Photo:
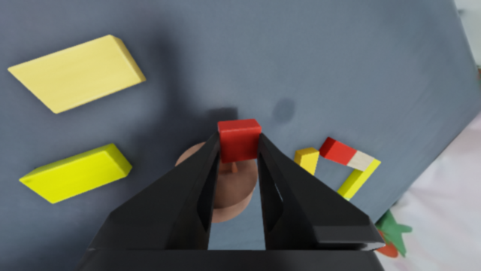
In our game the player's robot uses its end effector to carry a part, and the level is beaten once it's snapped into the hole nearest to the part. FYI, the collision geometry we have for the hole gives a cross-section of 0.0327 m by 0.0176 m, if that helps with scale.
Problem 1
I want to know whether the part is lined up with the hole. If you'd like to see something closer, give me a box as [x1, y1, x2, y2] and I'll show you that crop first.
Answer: [160, 90, 290, 220]
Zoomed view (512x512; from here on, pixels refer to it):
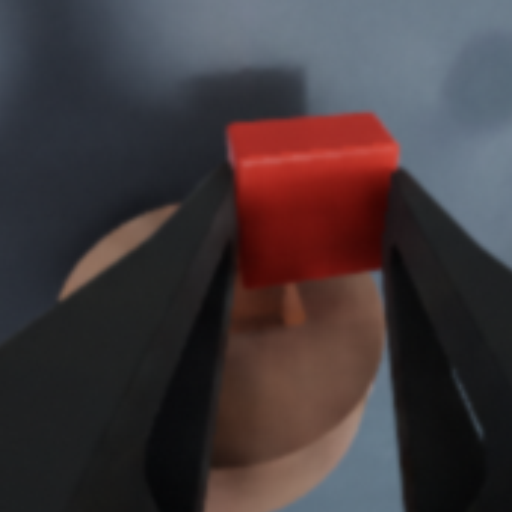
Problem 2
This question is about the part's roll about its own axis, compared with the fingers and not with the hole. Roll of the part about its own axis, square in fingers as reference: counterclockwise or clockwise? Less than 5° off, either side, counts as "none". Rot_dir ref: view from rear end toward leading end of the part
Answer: Counterclockwise
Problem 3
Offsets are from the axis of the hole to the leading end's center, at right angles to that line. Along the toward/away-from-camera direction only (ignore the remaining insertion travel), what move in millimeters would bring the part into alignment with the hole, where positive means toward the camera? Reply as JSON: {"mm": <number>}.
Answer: {"mm": 2.1}
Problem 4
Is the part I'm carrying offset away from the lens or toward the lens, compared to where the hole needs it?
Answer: It's offset away from the lens.
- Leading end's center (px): (307, 258)
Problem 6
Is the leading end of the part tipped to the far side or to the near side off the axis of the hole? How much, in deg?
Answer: Near side, 6.0°
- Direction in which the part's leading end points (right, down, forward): [-0.03, 0.85, 0.53]
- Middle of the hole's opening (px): (227, 301)
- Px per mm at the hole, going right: 4.5
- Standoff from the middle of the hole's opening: 14.1 mm
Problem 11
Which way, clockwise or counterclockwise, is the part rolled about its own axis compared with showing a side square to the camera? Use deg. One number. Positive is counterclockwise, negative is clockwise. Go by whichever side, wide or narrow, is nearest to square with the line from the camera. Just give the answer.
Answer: 14.7
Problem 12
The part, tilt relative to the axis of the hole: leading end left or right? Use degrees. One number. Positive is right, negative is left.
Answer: 5.9
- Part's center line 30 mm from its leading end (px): (311, 133)
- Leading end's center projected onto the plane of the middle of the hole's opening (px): (300, 301)
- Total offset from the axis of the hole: 16.5 mm
